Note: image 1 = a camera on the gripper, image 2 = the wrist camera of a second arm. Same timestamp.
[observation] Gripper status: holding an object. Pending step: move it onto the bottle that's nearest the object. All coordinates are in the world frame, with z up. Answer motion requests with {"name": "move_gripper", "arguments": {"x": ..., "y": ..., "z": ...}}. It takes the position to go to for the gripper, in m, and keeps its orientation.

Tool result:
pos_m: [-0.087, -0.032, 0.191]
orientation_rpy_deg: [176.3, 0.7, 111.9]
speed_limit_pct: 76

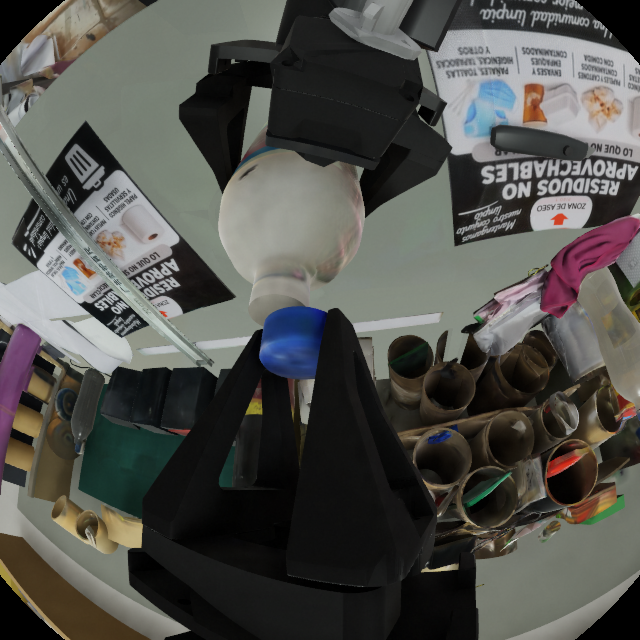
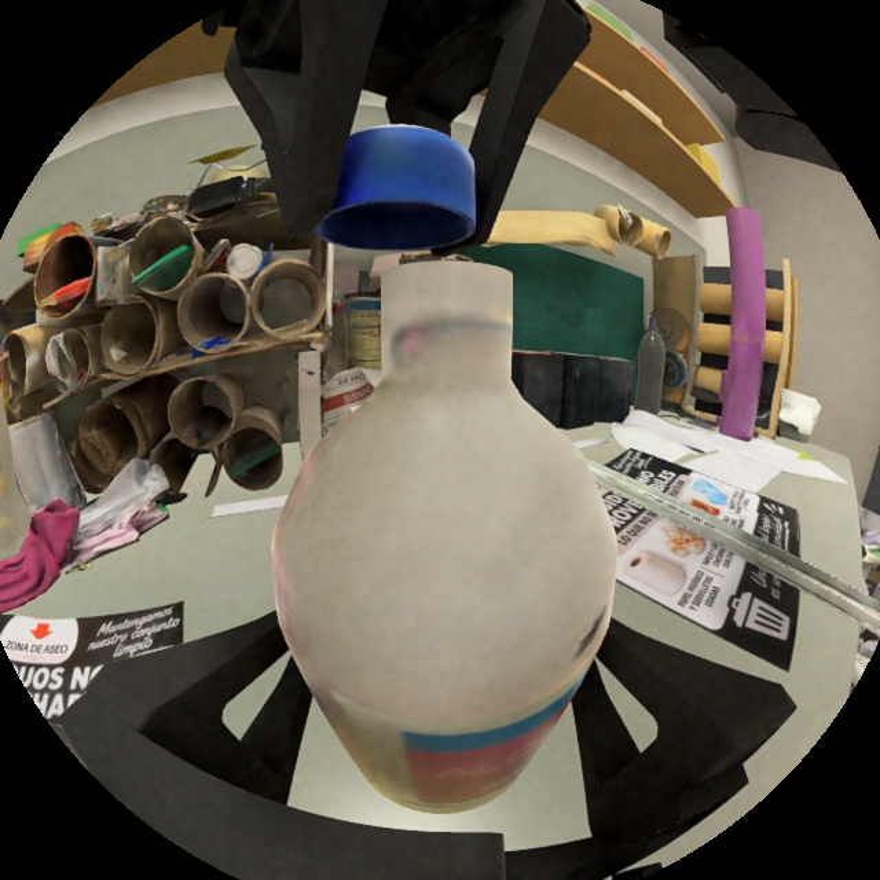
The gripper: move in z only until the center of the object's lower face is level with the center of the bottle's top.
{"name": "move_gripper", "arguments": {"x": -0.087, "y": -0.032, "z": 0.183}}
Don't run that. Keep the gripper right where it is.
{"name": "move_gripper", "arguments": {"x": -0.087, "y": -0.032, "z": 0.191}}
